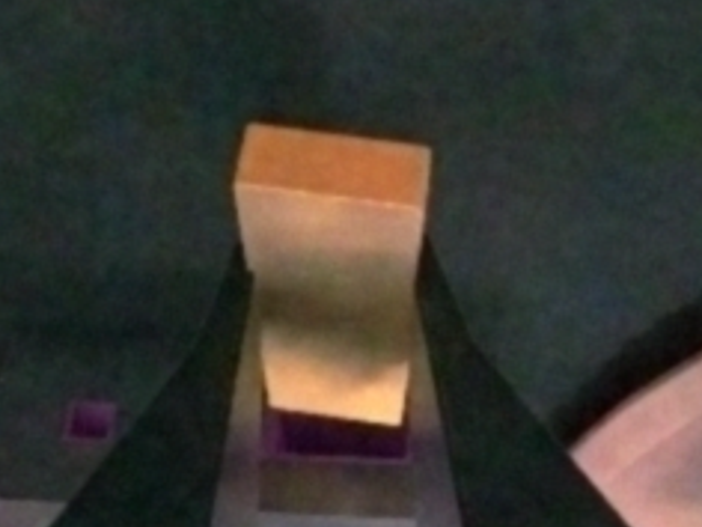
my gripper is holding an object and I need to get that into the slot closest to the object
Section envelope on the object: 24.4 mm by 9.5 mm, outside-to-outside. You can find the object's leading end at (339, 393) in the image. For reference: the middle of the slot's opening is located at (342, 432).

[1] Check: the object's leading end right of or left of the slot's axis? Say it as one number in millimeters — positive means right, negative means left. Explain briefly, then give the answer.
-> Leading end at (339, 393), slot at (342, 432)
Gap along the axis ≈ 18.6 mm
Pushed straight in, it lands at (341, 445)
Its miss has a component of 1.4 px left
Scale that way ≈ 5.01 px/mm
Offset = 1.4 / 5.01 = 0.3 mm
=> -0.3
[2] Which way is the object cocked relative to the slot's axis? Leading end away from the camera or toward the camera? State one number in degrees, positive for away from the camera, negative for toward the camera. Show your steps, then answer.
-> If it were straight, the object would be seen about 34° from end-on
It's seen about 23° from end-on
Its rear end leans 34 - 23 = 11° toward the camera, so its leading end points away from the camera
=> 11
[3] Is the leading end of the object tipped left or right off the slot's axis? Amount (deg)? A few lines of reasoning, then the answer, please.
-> Leading end at (339, 393)
50 mm back along its center line: (335, 260)
If it were straight, that would be at (331, 208)
The difference has a component of 2.1 px right
At about 6.69 px/mm, that's 2.1 / 6.69 = 0.3 mm
Its rear end leans asin(0.3 / 50) = 0° that way
=> 0 degrees
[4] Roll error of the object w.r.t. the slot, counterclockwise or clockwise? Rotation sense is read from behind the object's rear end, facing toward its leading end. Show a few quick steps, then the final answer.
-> Across its leading end, its midline runs from (274, 383) to (404, 402)
Matched to the slot, that would run from (273, 389) to (404, 397)
So it's rolled about 6° clockwise
=> clockwise
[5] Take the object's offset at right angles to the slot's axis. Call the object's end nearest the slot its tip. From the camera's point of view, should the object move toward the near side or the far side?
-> Toward the far side.
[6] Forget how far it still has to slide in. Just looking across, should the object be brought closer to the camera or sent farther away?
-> farther away
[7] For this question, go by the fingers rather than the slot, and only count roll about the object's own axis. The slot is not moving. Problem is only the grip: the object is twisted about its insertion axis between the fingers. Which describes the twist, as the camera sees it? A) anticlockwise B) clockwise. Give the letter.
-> B
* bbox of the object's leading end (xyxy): [269, 360, 407, 426]
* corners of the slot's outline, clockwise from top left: (280, 406), (407, 412), (405, 459), (275, 453)
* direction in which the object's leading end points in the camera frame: [0.00, 0.34, 0.94]
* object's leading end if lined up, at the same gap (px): (340, 379)
